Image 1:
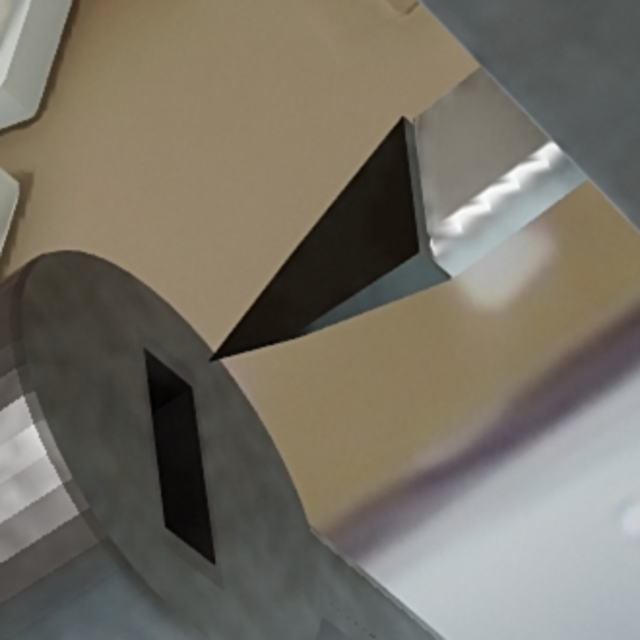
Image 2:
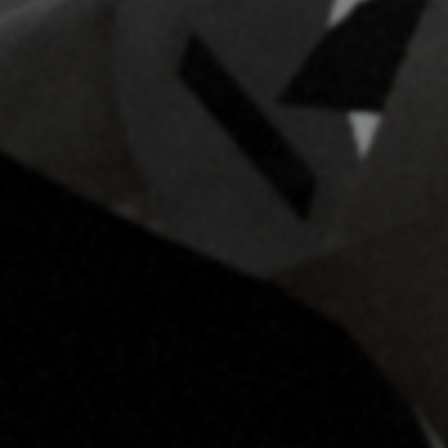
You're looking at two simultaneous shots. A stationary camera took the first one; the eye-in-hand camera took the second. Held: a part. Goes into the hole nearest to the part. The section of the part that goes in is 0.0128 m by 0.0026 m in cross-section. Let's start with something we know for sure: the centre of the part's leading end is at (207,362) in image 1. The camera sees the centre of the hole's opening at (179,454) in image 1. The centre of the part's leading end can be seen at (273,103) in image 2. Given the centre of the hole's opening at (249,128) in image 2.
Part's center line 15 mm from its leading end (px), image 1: (399,215)
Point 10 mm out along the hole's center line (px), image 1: (313,369)
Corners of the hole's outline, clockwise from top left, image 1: (143,346), (192,387), (216,566), (164,526)
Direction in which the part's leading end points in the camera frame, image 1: [-0.72, 0.51, 0.47]
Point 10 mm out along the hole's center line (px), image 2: (368,74)
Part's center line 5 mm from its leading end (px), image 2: (333,81)
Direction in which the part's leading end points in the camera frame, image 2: [-0.83, 0.35, 0.43]
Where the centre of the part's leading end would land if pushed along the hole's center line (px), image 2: (219,128)
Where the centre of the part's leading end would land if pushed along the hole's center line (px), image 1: (147,401)
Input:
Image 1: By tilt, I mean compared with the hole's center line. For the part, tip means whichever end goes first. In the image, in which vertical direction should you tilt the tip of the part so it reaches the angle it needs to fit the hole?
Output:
Up
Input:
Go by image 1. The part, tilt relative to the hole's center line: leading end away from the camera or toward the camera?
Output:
Away
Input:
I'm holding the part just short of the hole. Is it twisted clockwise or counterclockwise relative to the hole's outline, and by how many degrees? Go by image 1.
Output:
Clockwise, 6 degrees.
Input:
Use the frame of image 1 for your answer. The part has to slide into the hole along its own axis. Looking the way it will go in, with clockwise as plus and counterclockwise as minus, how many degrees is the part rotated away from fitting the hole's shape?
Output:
+6°
